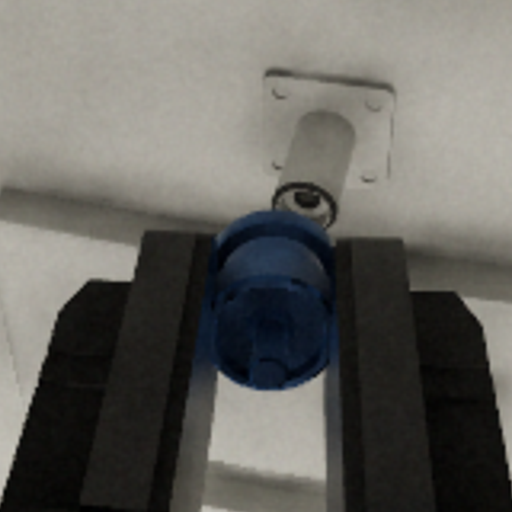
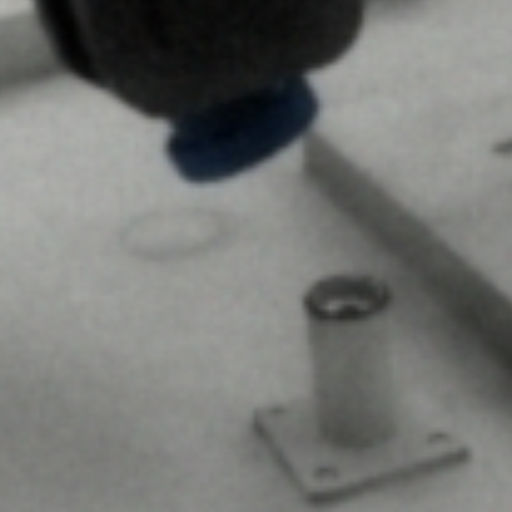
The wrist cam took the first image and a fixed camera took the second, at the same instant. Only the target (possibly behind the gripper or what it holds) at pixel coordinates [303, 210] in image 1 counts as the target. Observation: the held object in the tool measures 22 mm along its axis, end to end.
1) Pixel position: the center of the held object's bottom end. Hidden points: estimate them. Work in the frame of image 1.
(274, 267)
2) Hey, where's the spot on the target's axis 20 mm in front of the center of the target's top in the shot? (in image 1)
(268, 327)
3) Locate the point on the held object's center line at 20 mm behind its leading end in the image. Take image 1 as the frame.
(267, 362)
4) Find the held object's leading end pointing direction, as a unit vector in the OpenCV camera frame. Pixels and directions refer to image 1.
[0.06, -0.22, 0.97]
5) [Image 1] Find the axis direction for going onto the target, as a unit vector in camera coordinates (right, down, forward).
[0.24, -0.51, 0.83]
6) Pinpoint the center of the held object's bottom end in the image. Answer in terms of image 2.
(251, 142)
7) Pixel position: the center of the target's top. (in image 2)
(346, 294)
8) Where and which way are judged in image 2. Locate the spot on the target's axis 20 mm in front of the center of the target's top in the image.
(325, 101)
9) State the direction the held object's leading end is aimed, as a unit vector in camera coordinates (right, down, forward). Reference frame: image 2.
[0.54, 0.76, 0.37]
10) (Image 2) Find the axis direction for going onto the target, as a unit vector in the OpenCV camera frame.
[0.22, 0.81, 0.54]
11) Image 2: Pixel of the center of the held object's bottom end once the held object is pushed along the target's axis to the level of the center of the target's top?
(274, 313)
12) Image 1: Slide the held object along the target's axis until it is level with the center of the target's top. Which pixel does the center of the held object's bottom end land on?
(305, 164)
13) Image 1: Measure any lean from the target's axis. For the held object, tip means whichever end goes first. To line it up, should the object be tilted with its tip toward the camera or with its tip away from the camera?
Tilt it 20.4° with its tip toward the camera.
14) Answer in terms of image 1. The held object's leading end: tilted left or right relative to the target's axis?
Left
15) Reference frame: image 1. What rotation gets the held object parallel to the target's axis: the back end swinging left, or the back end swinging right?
Left
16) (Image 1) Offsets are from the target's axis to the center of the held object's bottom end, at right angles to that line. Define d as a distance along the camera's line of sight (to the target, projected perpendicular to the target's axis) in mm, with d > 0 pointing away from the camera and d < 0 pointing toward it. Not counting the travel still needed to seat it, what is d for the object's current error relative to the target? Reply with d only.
-7.4
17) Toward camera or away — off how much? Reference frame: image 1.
7.4 mm toward the camera.
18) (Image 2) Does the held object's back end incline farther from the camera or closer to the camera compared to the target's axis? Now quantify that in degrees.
Farther, 3.4°
